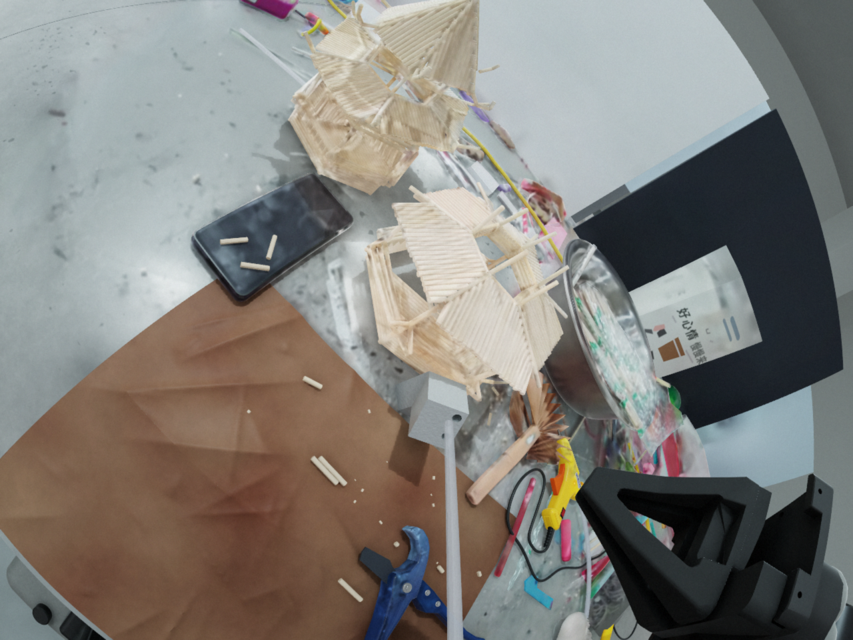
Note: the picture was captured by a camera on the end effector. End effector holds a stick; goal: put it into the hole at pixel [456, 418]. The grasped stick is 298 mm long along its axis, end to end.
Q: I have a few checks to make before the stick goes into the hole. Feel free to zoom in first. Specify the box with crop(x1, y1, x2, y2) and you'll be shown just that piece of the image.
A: crop(380, 370, 480, 470)
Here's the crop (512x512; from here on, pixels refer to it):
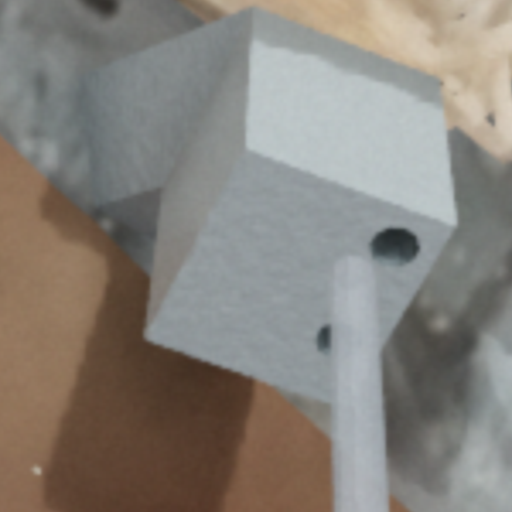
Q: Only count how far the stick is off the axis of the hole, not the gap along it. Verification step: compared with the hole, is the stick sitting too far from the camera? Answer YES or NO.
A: NO
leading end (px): (352, 273)
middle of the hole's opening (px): (394, 247)
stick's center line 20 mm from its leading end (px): (355, 355)
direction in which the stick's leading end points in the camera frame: [0.03, -0.35, 0.94]
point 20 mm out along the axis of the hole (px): (399, 324)
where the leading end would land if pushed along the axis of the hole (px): (350, 231)
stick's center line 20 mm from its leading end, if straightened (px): (354, 355)
